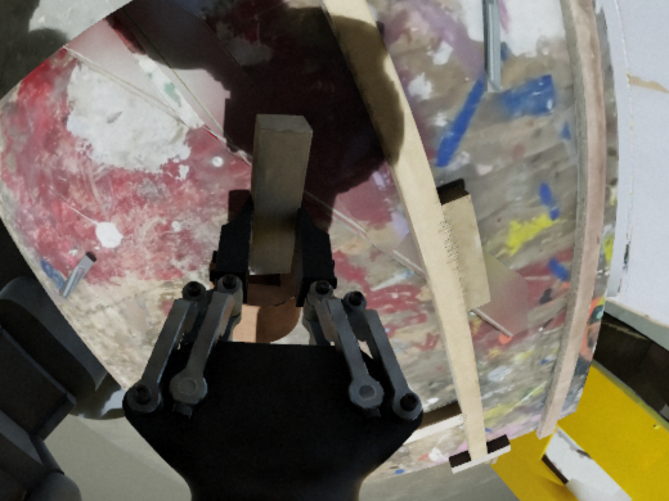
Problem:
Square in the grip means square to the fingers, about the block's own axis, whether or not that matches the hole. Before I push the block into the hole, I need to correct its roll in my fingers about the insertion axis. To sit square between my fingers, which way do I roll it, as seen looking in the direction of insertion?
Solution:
Clockwise

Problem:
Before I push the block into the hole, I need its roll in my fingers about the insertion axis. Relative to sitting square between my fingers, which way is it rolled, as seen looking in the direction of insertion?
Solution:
Counterclockwise

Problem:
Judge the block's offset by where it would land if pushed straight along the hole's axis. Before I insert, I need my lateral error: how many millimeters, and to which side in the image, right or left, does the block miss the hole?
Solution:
5.2 mm, right

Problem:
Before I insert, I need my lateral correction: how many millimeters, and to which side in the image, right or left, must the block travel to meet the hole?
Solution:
5.2 mm, left

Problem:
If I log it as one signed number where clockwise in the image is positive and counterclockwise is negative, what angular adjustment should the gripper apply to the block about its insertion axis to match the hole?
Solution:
12°

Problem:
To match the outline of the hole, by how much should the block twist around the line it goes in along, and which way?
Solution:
Clockwise, 12°.
